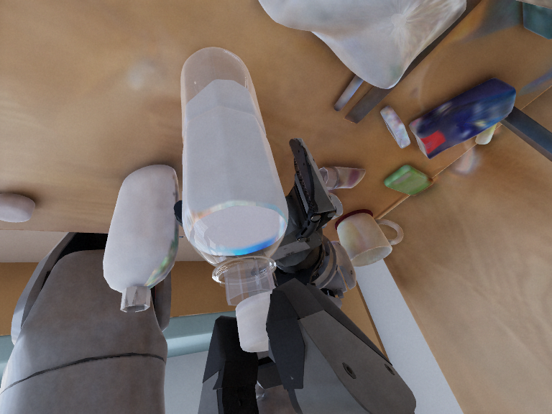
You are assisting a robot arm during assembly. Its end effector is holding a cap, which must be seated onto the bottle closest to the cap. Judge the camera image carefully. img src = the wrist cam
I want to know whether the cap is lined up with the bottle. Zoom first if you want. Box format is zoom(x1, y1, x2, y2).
zoom(190, 230, 330, 370)
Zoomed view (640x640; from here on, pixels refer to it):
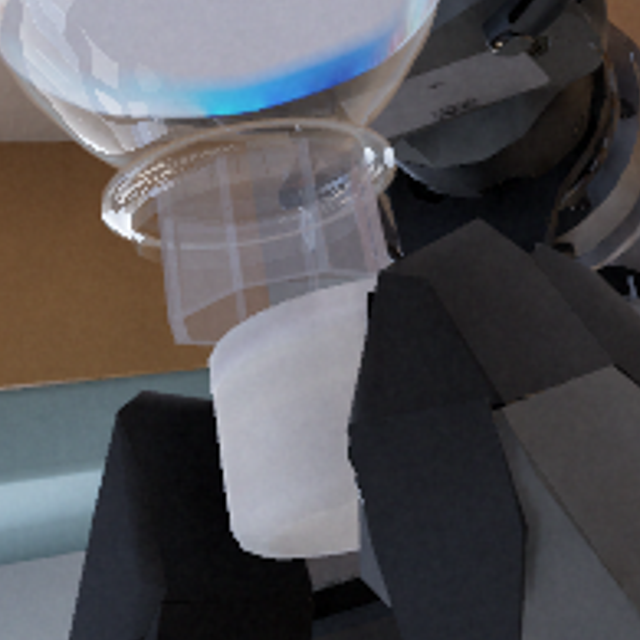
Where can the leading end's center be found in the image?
[354, 333]
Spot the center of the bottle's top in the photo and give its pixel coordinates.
[283, 309]
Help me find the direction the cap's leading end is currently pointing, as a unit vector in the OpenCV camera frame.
[-0.21, -0.76, 0.61]
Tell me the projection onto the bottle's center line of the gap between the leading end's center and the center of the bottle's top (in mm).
3.8 mm
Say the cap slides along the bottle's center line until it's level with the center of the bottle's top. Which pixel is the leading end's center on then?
[347, 296]
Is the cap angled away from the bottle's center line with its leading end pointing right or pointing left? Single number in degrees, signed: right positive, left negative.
0
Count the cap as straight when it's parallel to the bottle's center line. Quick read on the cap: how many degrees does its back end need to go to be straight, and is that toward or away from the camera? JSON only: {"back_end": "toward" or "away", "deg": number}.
{"back_end": "away", "deg": 4}
